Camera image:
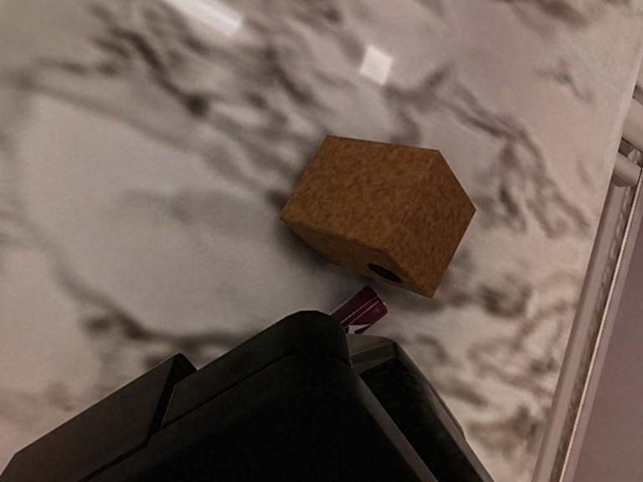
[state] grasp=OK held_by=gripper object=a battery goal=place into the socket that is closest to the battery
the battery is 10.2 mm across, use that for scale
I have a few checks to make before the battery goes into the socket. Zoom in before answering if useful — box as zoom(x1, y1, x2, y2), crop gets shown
zoom(310, 220, 450, 360)
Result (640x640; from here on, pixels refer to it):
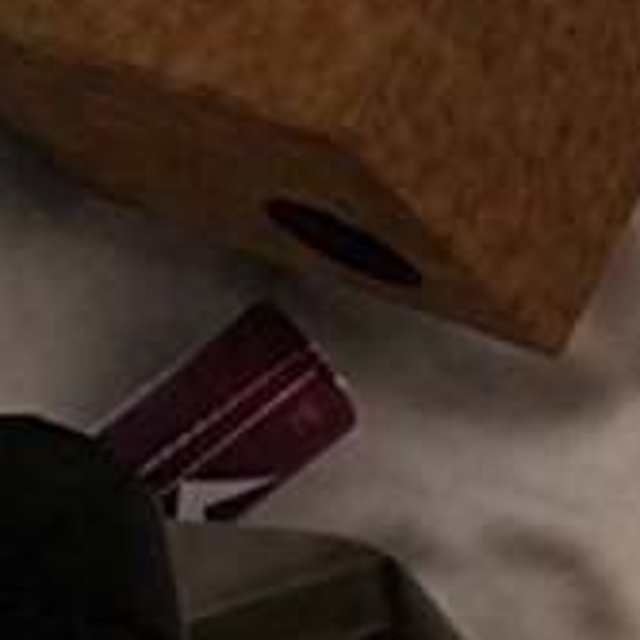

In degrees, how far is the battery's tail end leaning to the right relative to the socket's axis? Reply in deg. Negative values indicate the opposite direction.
-23

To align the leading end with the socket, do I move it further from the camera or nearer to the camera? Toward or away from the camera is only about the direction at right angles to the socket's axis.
Nearer

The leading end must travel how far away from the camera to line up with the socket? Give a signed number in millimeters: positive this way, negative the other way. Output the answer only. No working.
-8.6
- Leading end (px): [315, 357]
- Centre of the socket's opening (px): [343, 243]
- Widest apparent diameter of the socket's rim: 179 px
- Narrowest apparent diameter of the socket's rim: 39 px
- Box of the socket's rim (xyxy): [264, 198, 423, 288]
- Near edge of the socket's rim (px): [352, 225]
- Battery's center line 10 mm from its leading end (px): [192, 454]
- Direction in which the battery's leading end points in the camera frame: [0.79, -0.60, 0.14]

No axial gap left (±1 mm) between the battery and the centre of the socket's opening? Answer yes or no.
No
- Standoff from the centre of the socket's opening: 5.5 mm
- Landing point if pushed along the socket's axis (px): [354, 282]
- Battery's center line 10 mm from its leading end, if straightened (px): [242, 496]
